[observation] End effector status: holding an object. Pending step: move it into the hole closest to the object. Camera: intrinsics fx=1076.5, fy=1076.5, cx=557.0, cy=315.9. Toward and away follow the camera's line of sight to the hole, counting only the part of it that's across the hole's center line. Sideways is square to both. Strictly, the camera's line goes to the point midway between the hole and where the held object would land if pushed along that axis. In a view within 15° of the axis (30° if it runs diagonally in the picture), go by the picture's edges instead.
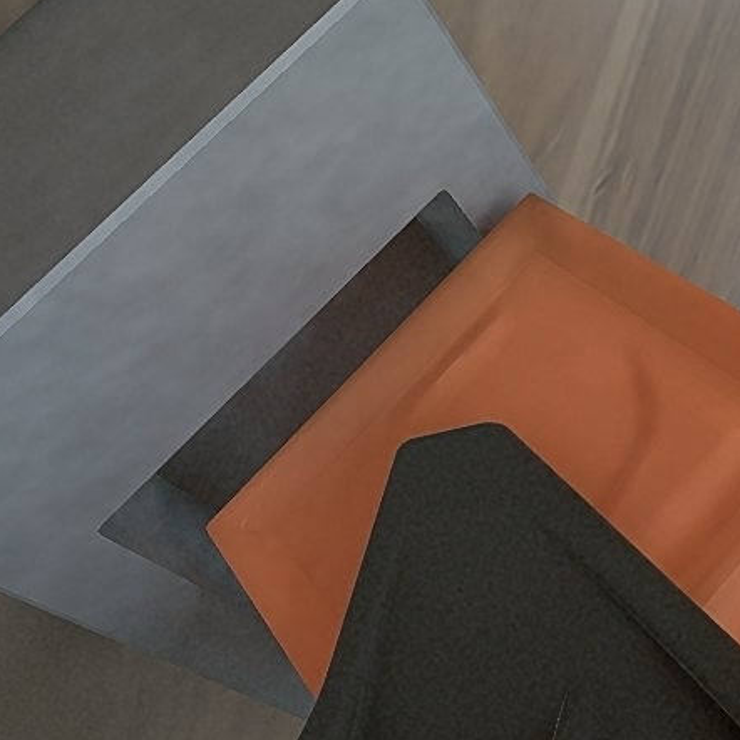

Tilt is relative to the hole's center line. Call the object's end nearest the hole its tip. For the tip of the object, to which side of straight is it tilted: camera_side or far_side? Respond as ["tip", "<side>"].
["tip", "far_side"]
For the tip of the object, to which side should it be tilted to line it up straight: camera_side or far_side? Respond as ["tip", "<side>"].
["tip", "camera_side"]
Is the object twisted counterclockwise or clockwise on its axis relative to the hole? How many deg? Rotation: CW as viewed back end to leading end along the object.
0 degrees
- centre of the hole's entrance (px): (395, 456)
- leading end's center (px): (486, 462)
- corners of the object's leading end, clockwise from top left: (529, 188), (694, 414), (451, 685), (201, 526)
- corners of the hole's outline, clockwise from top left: (94, 531), (444, 186), (607, 402), (356, 668)
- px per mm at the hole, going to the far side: 4.9
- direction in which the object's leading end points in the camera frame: [-0.58, -0.40, 0.71]
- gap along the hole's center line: 0.009 m
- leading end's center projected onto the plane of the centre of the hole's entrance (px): (450, 427)
